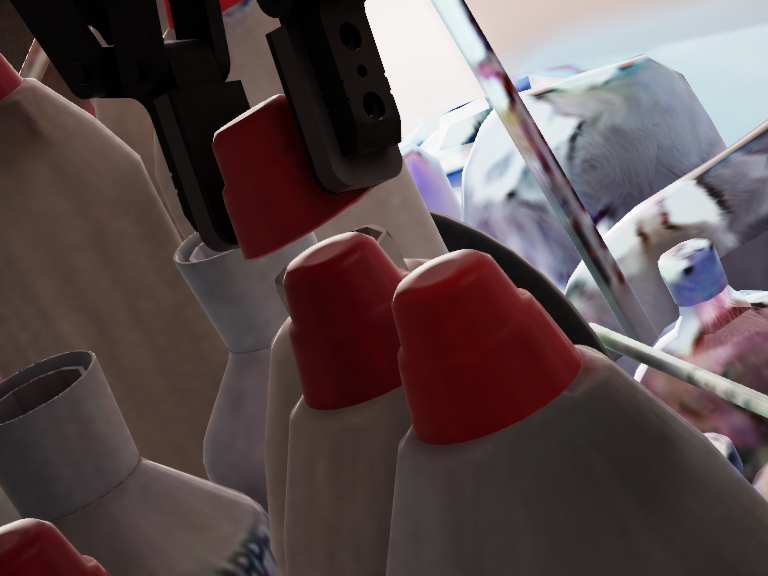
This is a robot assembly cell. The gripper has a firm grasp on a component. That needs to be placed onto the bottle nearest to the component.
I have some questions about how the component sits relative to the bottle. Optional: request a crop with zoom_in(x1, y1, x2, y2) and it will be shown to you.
zoom_in(190, 60, 440, 310)
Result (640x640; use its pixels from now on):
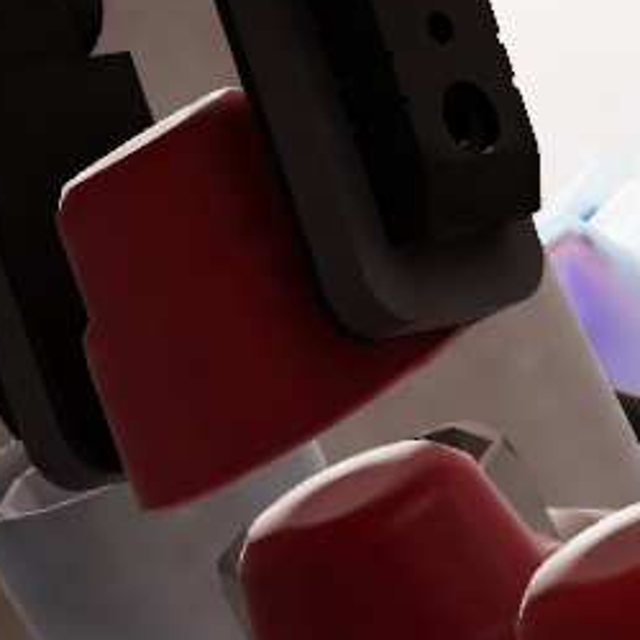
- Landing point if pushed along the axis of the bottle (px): (359, 502)
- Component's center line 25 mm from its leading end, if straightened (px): (189, 163)
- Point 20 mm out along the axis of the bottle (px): (261, 303)
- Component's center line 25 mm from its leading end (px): (165, 169)
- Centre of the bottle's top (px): (360, 501)
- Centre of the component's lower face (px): (315, 413)
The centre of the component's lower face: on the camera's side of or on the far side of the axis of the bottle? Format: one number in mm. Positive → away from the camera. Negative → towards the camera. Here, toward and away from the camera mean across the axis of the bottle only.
0
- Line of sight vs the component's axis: 83°
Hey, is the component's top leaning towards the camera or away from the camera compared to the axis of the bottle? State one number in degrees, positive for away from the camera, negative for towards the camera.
9
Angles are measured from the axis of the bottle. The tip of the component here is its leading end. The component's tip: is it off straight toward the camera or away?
Toward, by 9°.
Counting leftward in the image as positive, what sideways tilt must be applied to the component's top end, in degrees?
-5°
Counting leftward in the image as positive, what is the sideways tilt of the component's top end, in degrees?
5°
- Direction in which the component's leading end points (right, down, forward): [0.52, 0.84, 0.15]
